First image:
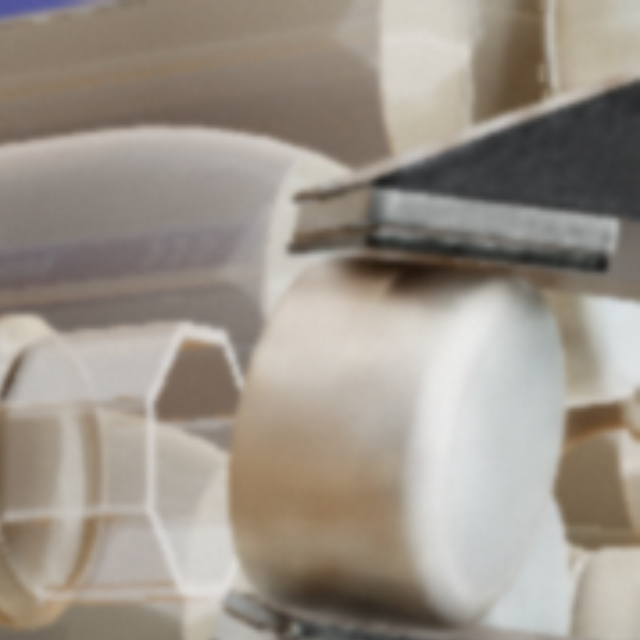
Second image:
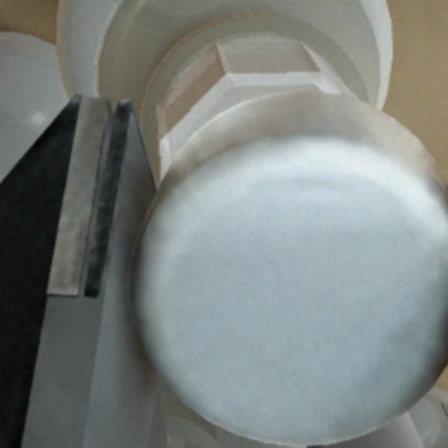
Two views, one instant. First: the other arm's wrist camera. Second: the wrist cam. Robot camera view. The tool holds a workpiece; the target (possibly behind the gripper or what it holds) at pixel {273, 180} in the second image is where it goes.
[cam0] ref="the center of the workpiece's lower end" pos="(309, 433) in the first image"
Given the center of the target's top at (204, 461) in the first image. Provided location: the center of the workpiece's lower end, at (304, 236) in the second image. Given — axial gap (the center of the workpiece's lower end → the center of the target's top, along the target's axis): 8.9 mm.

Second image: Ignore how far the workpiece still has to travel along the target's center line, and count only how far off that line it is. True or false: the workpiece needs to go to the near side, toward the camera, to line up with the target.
True
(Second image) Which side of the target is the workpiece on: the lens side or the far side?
the far side
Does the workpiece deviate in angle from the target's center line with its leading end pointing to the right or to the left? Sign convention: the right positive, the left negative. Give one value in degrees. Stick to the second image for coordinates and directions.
9.5
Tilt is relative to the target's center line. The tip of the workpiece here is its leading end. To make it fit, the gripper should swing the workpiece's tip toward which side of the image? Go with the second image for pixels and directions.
Left
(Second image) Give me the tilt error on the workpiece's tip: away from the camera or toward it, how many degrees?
Away from the camera, 6.6°
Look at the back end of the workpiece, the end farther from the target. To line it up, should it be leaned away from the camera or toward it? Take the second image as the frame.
Away
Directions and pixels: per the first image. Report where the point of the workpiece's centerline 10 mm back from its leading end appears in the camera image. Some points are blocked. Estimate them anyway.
(414, 446)
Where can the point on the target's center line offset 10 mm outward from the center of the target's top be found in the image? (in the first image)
(309, 454)
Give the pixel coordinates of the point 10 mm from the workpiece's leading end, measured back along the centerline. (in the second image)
(300, 272)
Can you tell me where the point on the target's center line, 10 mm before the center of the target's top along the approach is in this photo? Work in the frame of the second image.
(285, 214)
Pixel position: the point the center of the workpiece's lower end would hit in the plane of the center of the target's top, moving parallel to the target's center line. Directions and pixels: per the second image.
(292, 204)
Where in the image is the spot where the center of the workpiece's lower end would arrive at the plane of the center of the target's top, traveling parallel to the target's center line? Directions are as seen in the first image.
(217, 439)
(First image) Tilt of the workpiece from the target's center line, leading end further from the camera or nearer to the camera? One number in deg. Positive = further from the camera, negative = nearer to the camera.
4.0
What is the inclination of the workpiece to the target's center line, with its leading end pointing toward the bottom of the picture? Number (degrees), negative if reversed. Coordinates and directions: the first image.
-10.8
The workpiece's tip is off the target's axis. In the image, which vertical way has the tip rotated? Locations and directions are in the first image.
Up
